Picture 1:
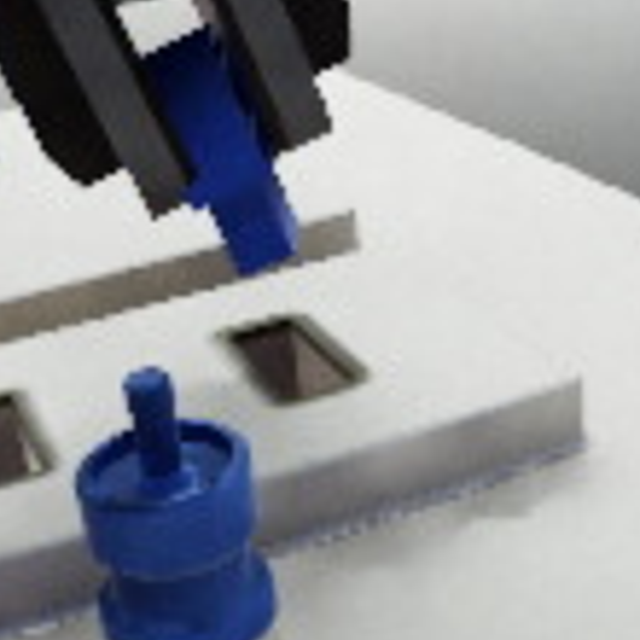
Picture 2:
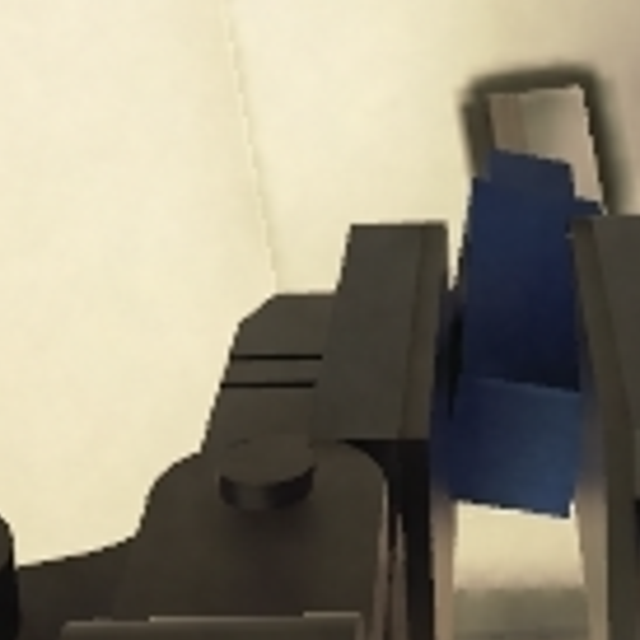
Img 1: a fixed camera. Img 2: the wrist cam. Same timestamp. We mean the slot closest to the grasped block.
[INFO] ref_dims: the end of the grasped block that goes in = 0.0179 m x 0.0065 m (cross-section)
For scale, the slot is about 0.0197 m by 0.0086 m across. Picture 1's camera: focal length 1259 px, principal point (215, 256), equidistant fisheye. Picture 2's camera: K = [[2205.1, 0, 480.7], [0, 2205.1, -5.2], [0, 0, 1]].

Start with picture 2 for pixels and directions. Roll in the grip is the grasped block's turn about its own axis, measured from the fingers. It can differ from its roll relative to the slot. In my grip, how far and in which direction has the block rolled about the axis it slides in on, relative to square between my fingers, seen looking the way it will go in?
11° clockwise

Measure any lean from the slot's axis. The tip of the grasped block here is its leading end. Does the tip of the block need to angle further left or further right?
Further right

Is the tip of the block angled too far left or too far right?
Too far left

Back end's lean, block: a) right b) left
a

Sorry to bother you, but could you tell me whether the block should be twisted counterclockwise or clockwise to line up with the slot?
Counterclockwise

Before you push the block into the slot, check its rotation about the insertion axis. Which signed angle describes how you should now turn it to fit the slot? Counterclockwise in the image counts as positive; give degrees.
+20°

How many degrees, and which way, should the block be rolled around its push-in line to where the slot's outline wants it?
20° counterclockwise.

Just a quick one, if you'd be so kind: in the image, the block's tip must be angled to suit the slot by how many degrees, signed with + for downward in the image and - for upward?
+11°
